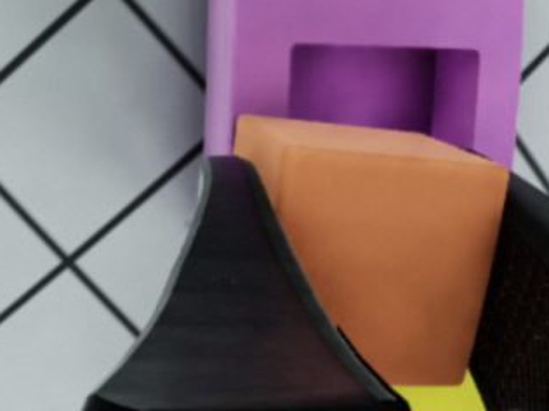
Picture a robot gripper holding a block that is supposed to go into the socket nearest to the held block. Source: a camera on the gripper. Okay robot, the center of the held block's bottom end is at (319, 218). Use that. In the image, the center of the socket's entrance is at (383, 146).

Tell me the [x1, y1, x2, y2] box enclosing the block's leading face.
[210, 112, 423, 312]
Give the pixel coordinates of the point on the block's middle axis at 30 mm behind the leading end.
(376, 270)
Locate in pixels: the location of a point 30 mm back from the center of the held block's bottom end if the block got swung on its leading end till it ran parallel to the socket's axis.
(373, 275)
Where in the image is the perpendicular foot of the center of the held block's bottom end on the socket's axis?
(385, 147)
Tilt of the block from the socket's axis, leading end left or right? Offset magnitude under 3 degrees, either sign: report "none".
none
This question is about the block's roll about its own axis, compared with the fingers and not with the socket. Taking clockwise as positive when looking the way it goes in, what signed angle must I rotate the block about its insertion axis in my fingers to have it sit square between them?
-6°
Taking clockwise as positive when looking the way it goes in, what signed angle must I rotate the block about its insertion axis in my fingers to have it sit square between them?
-6°
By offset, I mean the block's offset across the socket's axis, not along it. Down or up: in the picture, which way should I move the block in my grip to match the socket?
up
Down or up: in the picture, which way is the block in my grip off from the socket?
down
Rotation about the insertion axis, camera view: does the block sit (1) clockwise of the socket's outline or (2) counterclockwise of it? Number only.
1
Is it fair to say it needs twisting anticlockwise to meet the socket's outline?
Yes
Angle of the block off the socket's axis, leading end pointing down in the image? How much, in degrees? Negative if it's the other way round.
1
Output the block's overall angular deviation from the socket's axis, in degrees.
2 degrees
